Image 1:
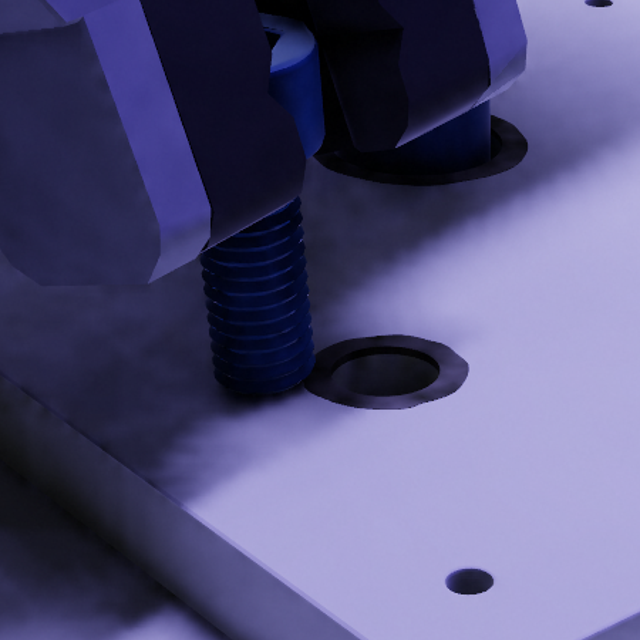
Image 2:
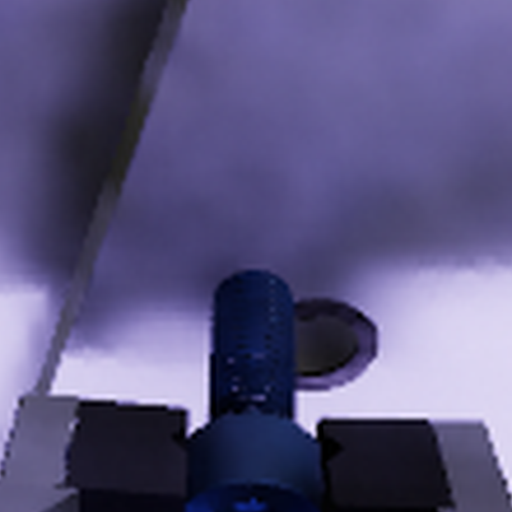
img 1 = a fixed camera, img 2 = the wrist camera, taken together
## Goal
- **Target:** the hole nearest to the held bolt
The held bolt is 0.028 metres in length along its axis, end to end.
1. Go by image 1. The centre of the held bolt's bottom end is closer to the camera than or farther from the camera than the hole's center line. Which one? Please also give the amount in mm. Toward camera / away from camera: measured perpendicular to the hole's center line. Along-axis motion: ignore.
closer, 0.4 mm
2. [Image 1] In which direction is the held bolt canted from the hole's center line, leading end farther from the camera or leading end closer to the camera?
farther
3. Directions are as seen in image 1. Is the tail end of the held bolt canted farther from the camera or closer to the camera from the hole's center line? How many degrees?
closer, 3.4°
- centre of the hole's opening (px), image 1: (385, 370)
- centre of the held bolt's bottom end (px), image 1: (265, 370)
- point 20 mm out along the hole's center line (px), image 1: (376, 139)
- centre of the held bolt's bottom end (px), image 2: (253, 300)
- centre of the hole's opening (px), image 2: (314, 346)
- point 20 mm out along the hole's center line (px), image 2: (333, 498)
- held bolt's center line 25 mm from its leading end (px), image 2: (250, 501)
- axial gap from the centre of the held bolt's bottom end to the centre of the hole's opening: 0.6 mm
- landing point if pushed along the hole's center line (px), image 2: (253, 296)
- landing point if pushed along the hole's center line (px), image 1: (265, 377)
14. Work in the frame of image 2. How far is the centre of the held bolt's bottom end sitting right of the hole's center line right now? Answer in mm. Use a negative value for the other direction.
-5.5
